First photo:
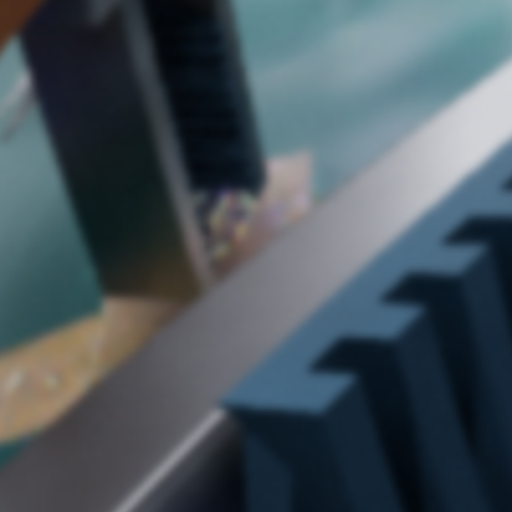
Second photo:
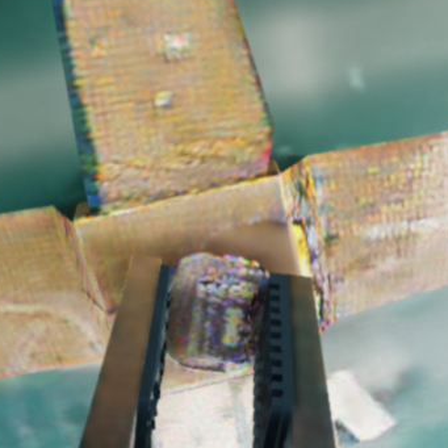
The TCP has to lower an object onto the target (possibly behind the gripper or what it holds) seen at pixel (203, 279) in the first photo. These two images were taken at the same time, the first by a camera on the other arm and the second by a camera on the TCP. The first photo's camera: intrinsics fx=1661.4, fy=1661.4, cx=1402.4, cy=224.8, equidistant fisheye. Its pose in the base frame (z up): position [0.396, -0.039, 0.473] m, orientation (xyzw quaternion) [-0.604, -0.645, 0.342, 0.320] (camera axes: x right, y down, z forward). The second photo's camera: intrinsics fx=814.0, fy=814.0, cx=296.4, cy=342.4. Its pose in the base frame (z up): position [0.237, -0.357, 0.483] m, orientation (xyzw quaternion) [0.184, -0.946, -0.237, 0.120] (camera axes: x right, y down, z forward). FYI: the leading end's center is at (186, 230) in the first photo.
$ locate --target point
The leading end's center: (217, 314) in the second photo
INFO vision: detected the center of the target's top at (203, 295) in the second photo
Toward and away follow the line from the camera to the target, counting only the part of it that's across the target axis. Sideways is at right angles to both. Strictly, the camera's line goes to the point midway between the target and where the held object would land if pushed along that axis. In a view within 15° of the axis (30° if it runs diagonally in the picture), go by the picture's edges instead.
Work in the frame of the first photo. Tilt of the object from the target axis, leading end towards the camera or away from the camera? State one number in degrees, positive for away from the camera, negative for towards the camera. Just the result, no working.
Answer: 5
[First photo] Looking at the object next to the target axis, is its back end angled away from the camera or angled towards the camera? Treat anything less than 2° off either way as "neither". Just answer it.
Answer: Towards
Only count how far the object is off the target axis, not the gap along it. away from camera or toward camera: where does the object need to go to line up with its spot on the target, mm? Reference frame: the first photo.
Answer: toward camera, 2.3 mm
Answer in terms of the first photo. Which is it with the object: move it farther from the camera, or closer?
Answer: Move it closer to the camera, 2.3 mm.
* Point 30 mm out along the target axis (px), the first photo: (148, 147)
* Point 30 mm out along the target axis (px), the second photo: (210, 364)
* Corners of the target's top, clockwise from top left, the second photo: (68, 219), (282, 171), (321, 361), (134, 405)
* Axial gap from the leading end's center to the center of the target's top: 10.0 mm
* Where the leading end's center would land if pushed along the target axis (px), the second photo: (214, 293)
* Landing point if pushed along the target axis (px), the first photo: (204, 273)
